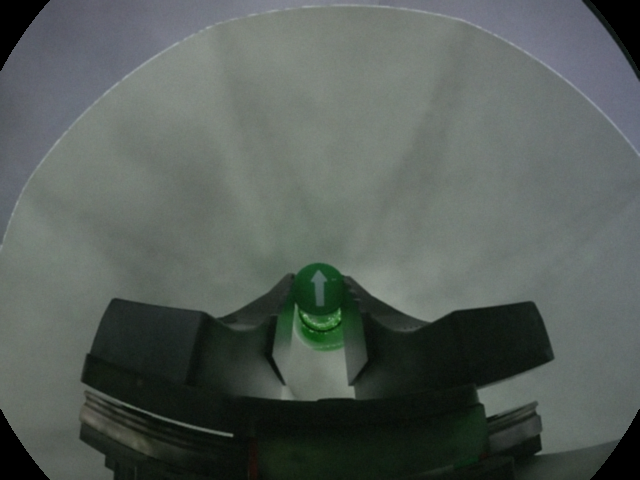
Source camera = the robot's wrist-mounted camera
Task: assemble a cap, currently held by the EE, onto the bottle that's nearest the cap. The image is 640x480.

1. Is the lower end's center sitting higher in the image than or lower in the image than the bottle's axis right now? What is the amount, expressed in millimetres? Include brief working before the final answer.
Lower end at [318, 292], bottle at [320, 305]
Gap along the axis ≈ 2.6 mm
Pushed straight on, it lands at [319, 293]
Its miss has a component of 12.2 px toward the top of the picture
Scale that way ≈ 1.66 px/mm
Offset = 12.2 / 1.66 = 7.3 mm
So: Higher, 7.3 mm
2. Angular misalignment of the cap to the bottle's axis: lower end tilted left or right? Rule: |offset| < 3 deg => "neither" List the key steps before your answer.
Lower end at [318, 292]
10 mm back along its center line: [319, 289]
If it were straight, that would be at [317, 289]
The difference has a component of 1.9 px right
At about 1.84 px/mm, that's 1.9 / 1.84 = 1.0 mm
Its rear end leans asin(1.0 / 10) = 6° that way, so its lower end points left
So: Left
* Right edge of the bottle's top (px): [342, 305]
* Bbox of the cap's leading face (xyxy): [293, 268, 344, 318]
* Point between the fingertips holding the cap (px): [319, 271]
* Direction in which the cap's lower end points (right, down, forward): [-0.03, 0.38, 0.92]
